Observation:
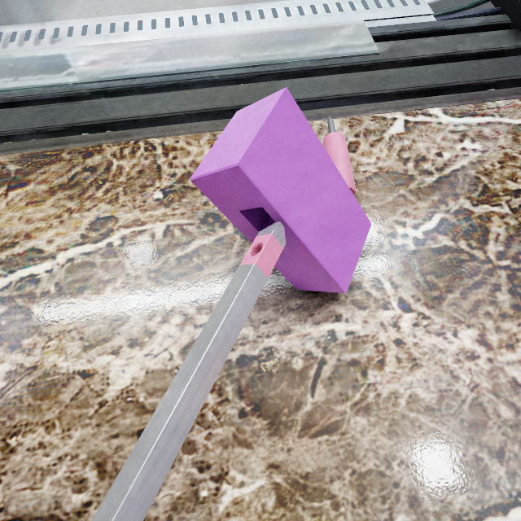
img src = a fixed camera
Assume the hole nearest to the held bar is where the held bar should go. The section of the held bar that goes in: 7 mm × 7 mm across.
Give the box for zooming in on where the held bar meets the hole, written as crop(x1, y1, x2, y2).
crop(180, 170, 360, 350)
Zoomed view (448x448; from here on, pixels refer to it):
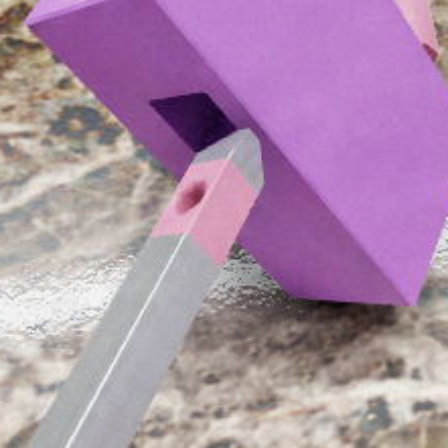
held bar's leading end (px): (248, 135)
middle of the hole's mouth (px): (199, 124)
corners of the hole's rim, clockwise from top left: (146, 101), (204, 91), (253, 147), (195, 153)
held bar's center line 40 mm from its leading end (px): (105, 396)
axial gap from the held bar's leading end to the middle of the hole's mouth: 2.2 mm
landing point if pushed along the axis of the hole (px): (254, 122)
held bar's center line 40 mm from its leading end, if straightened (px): (109, 407)

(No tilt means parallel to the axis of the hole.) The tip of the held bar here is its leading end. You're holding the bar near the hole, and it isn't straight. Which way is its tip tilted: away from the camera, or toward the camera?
away

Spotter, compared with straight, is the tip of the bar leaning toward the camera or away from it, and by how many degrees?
Away from the camera, 5°

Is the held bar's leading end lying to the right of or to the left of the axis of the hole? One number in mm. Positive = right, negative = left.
6.6

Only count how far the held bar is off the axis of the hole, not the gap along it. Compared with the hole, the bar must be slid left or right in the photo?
Left

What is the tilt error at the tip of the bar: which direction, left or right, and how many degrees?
Right, 2°

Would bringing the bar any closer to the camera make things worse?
Yes

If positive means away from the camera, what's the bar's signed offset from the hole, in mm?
-7.1 mm

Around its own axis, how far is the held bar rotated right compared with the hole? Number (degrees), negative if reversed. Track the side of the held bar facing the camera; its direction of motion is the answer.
-2
